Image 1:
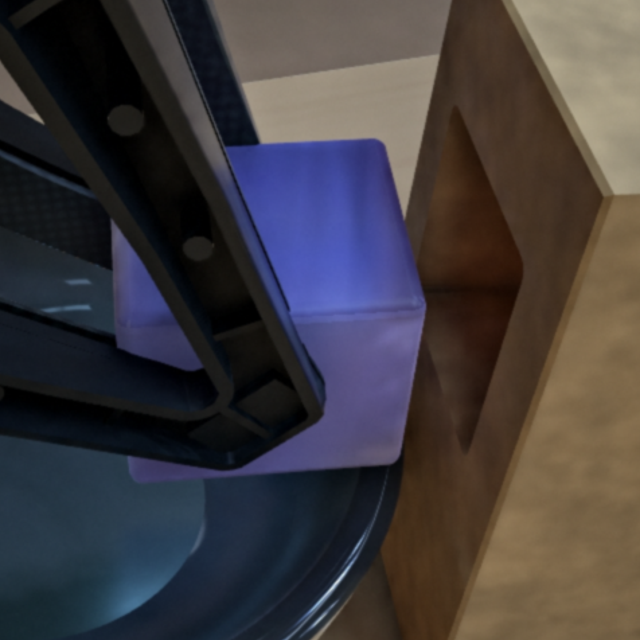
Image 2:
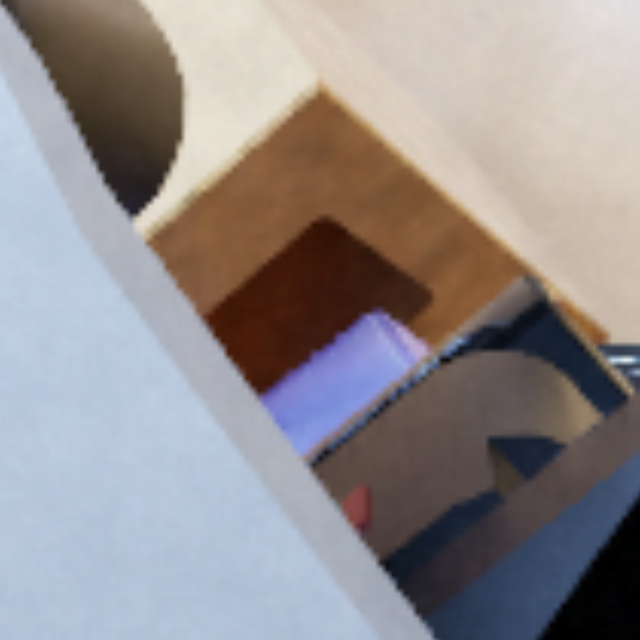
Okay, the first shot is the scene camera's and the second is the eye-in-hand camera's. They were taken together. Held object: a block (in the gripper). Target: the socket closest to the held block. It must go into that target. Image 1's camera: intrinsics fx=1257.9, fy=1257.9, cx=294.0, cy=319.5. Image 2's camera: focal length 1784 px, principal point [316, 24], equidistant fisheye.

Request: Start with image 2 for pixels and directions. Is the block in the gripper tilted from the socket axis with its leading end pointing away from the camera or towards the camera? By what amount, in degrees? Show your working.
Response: If it were straight, the block would be seen about 63° from end-on
It's seen about 68° from end-on
Its back end leans 68 - 63 = 5° away from the camera, so its leading end points towards the camera
So: towards, 5°

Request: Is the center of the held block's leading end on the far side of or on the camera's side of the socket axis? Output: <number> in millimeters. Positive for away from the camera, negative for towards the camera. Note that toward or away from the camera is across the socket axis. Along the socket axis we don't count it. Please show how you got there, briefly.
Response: Image 2: leading end at [321, 411], socket at [286, 342]
Image 1: leading end at [393, 302], socket at [460, 280]
Let g be the gap along the axis, d the offset away from image 2's camera, and s the offset to the right in image 2
s ≈ -0.9 mm
In image 2 it looks 8.3 mm out along the axis: 0.87 g + 0.49 d = 8.3
In image 1 it looks 2.2 mm across the axis (down is positive): 0.54 d + 0.84 s = 2.2
Solving: g = 6.5 mm, d = 5.5 mm
So: 5.5

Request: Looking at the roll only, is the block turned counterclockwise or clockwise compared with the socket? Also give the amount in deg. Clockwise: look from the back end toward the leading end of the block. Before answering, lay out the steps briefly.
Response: Across its leading end, its midline runs from [224, 483] to [420, 337]
Matched to the socket, that would run from [227, 484] to [417, 335]
So it's rolled about 3° clockwise
So: clockwise, 3°
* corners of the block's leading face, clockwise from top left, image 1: [385, 132], [430, 305], [401, 468], [365, 299]
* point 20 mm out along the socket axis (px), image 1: [285, 286]
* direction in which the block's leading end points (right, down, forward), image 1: [0.99, -0.06, 0.11]
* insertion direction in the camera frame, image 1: [0.98, -0.04, 0.18]
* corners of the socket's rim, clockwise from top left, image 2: [117, 390], [324, 212], [439, 297], [254, 453]
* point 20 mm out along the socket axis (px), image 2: [380, 484]
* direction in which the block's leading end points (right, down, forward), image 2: [-0.49, -0.68, 0.54]
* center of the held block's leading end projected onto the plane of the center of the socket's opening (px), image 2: [293, 368]
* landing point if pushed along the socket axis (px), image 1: [446, 300]

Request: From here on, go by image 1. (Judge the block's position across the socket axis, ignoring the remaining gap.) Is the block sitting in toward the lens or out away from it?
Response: out

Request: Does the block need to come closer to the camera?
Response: Yes.
